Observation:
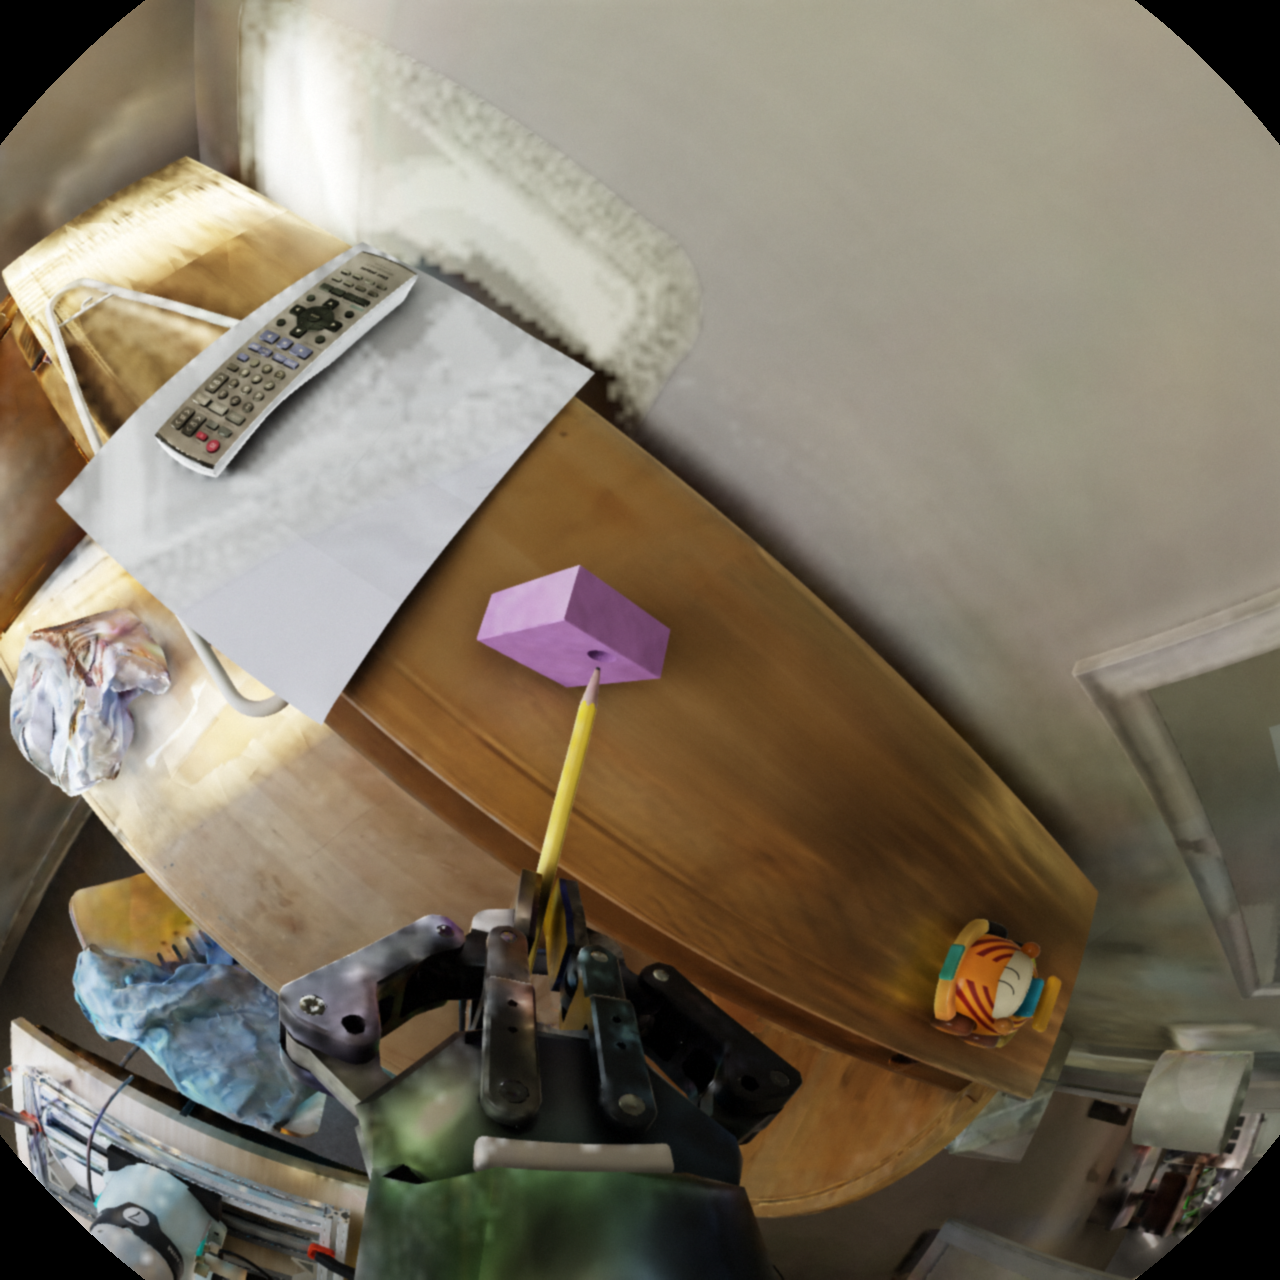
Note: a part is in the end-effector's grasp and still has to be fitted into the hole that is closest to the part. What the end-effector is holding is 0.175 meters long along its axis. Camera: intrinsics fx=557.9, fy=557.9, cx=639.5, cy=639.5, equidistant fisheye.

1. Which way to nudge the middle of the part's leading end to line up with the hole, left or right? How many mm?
0 mm

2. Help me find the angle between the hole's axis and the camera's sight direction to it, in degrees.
70°

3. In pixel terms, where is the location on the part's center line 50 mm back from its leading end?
(566, 788)

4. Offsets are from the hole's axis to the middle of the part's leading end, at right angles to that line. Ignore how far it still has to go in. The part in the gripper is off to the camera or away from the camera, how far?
To the camera, 2 mm.

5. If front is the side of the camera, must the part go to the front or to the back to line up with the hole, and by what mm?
To the back, 2 mm.

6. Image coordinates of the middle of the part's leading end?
(598, 667)

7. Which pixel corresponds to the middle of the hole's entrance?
(601, 656)

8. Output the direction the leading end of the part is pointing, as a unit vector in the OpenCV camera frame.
[0.22, -0.90, 0.38]

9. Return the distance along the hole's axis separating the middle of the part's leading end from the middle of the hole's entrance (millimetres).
6 mm

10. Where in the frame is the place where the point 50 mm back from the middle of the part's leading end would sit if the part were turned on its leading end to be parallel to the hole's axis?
(568, 788)

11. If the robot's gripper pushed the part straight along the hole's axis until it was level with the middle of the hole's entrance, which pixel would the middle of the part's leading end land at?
(601, 654)

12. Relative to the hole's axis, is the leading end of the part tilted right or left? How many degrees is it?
right, 1°

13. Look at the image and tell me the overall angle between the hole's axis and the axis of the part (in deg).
1°
